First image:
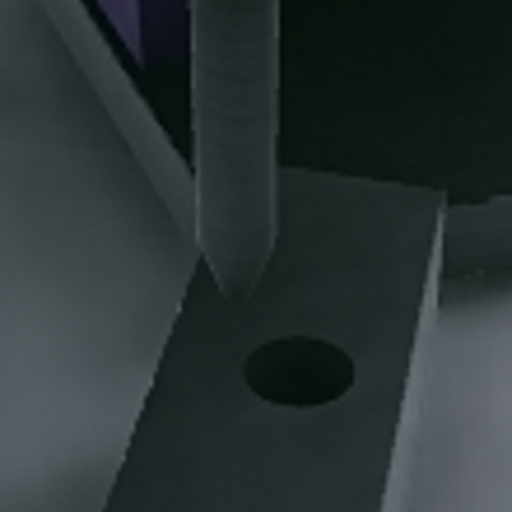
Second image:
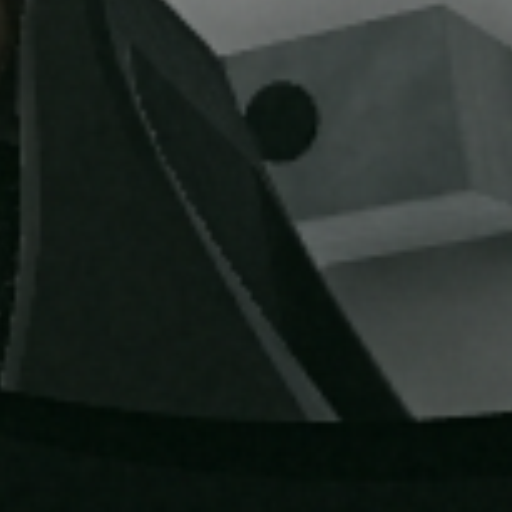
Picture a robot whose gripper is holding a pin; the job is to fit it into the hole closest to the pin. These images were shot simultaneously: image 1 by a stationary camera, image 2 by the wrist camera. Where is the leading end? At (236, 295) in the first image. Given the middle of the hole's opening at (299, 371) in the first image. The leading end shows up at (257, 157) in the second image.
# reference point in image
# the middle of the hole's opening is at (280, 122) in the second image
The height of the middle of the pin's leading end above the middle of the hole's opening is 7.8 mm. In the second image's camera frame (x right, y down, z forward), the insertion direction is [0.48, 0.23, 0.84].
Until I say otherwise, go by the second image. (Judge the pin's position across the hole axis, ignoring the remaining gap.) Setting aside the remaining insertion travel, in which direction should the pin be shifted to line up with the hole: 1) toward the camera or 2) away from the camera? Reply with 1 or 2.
2
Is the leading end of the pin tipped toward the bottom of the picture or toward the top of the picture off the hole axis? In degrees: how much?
1.0 degrees down
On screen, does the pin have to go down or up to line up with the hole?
Up
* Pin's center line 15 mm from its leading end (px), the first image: (235, 150)
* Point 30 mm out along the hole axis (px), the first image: (300, 82)
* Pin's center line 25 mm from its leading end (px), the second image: (151, 117)
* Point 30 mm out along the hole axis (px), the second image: (158, 75)
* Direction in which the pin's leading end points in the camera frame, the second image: [0.48, 0.25, 0.84]
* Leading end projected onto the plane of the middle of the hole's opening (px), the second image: (286, 166)
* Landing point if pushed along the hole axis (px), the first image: (239, 363)
